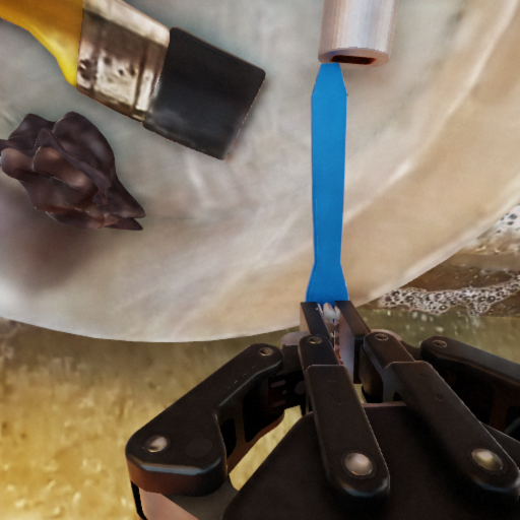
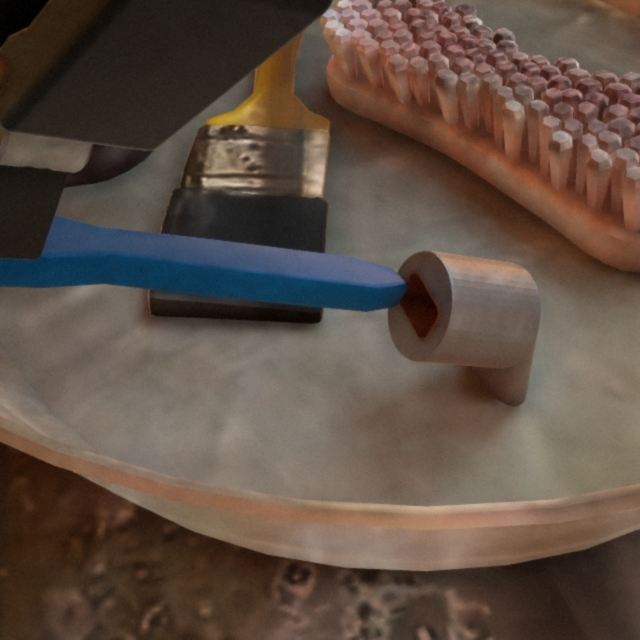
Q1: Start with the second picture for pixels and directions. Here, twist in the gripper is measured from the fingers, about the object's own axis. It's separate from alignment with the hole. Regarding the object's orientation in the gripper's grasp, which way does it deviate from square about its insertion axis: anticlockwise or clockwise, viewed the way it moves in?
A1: Anticlockwise
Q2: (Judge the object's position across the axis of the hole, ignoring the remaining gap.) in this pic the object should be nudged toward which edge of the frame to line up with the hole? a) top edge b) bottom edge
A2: b
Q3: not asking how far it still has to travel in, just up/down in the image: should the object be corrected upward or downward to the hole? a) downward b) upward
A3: a
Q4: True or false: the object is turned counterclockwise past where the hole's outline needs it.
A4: True
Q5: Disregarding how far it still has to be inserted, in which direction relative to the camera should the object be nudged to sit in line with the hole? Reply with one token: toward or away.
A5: toward
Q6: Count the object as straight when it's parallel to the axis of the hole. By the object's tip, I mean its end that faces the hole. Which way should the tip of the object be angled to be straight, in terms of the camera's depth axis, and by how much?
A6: Toward the camera, 7.1°
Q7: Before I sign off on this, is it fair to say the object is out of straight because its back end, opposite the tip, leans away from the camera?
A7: No
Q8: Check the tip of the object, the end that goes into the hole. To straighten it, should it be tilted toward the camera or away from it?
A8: Toward the camera
